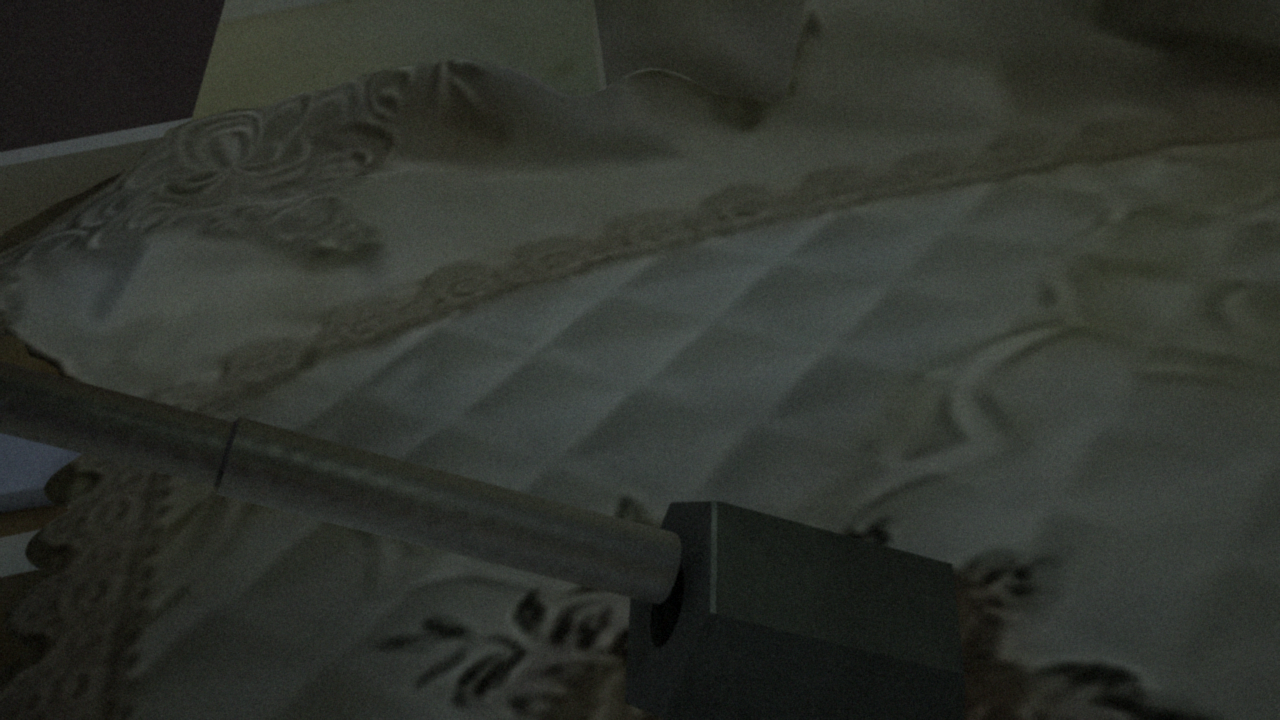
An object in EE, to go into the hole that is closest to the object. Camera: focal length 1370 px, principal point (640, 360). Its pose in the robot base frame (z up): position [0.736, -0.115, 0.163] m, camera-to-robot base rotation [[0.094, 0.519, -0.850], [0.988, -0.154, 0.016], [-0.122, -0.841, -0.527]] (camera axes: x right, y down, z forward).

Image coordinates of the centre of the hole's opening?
(666, 604)

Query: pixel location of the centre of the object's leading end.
(666, 568)

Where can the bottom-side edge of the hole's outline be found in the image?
(656, 647)

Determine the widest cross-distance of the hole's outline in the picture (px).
87 px

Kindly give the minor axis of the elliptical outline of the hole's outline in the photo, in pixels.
28 px

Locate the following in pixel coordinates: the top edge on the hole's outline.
(677, 561)

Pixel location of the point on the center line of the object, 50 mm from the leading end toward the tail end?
(223, 454)

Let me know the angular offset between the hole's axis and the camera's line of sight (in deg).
71°

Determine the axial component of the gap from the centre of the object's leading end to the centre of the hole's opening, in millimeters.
3 mm

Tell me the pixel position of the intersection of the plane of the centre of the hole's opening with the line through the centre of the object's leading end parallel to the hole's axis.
(687, 573)

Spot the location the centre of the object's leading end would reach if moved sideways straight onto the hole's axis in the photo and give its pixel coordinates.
(646, 599)

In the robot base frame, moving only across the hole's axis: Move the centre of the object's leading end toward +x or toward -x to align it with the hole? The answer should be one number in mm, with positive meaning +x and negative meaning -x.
-1

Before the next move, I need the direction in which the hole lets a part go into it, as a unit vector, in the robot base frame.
[0.00, 0.87, -0.48]

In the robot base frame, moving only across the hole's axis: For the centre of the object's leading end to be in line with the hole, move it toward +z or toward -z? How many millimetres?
-z, 5 mm

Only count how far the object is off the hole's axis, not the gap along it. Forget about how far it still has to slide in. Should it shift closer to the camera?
No

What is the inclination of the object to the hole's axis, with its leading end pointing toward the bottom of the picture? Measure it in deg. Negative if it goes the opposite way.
0
